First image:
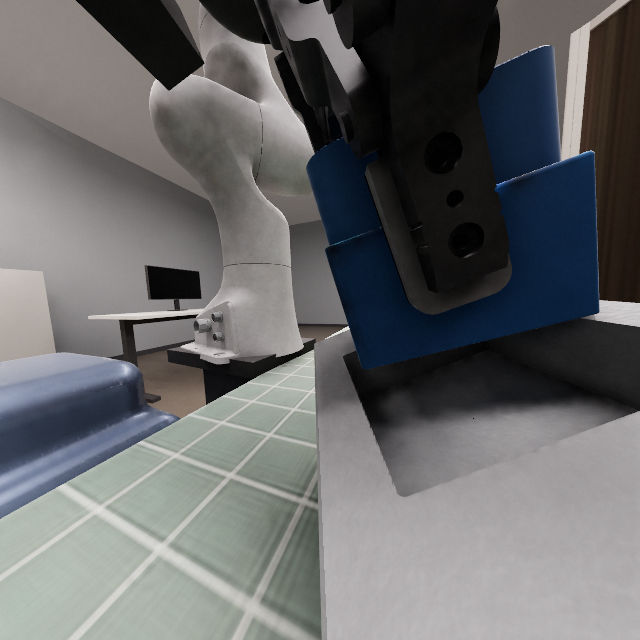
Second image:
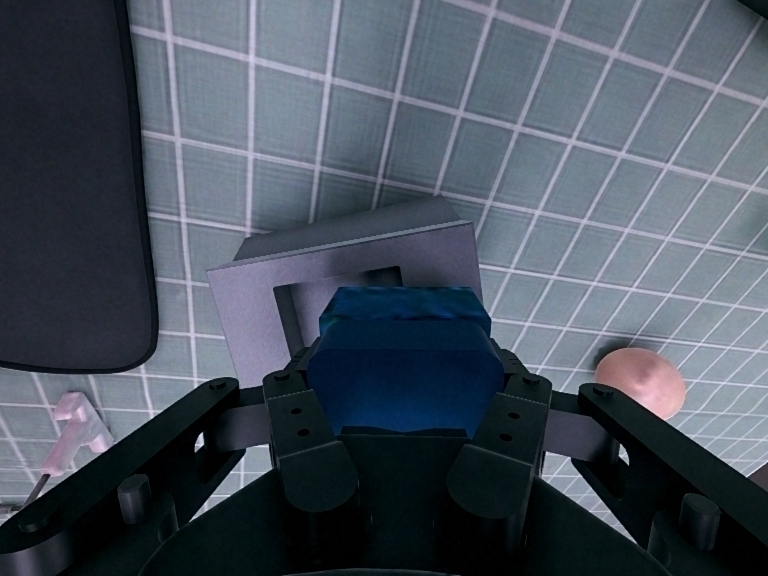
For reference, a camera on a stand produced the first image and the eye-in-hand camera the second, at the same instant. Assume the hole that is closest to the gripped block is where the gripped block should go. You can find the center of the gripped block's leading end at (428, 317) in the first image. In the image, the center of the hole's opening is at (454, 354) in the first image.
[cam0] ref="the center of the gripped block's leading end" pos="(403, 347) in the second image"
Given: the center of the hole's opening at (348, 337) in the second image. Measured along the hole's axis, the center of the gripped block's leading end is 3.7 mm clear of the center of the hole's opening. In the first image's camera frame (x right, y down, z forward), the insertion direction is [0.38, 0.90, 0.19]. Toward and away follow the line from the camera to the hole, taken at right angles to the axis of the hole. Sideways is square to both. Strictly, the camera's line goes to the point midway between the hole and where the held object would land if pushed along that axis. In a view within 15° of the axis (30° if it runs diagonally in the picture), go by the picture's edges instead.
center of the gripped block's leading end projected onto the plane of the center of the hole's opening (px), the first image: (430, 325)
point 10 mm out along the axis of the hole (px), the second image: (345, 344)
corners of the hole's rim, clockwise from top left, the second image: (272, 287), (399, 265), (420, 384), (302, 401)
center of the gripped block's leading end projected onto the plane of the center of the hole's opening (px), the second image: (403, 344)
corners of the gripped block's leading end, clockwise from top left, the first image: (353, 318), (466, 286), (603, 313), (362, 371)

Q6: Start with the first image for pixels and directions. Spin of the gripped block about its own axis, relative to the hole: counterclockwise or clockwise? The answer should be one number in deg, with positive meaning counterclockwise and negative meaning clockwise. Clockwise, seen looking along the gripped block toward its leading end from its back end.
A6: -9

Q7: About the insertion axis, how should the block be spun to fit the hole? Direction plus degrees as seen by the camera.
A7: CCW 9°

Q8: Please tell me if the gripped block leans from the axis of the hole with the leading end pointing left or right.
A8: left
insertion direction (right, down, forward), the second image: [0.04, -0.23, 0.97]
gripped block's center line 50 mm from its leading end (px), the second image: (403, 411)
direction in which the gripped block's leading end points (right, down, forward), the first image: [0.32, 0.92, 0.22]

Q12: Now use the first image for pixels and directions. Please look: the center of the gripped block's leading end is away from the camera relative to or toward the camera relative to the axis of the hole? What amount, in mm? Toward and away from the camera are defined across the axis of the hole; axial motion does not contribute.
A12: away, 28 mm
